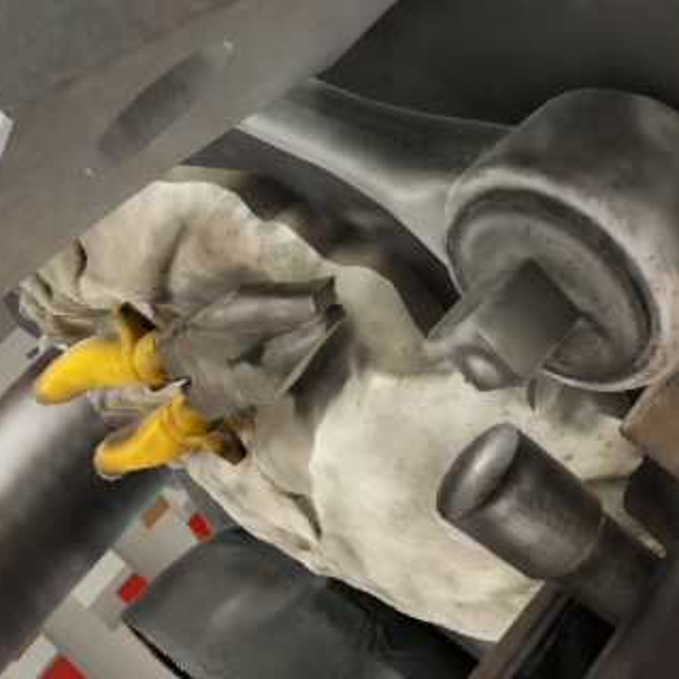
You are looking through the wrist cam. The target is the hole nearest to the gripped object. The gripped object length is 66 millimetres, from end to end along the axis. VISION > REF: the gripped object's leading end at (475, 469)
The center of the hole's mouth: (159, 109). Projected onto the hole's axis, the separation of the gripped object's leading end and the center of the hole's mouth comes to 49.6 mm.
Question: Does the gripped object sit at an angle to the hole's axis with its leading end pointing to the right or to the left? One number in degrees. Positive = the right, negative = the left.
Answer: -10
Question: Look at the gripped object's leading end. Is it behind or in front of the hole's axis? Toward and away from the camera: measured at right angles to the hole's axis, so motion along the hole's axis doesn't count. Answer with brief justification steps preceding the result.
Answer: Leading end at (475, 469), hole at (159, 109)
Gap along the axis ≈ 49.6 mm
Pushed straight in, it lands at (161, 117)
Its miss has a component of 7.9 px away from the viewer
Scale that way ≈ 2.24 px/mm
Offset = 7.9 / 2.24 = 3.5 mm
Answer: behind
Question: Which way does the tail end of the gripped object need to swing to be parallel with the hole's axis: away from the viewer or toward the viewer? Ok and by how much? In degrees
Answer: toward, 3°
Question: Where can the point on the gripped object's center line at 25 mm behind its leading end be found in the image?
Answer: (624, 582)
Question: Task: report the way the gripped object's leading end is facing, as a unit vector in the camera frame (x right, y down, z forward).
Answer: [-0.74, -0.57, -0.35]
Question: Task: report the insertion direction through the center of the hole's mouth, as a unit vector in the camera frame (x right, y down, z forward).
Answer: [-0.63, -0.71, -0.31]
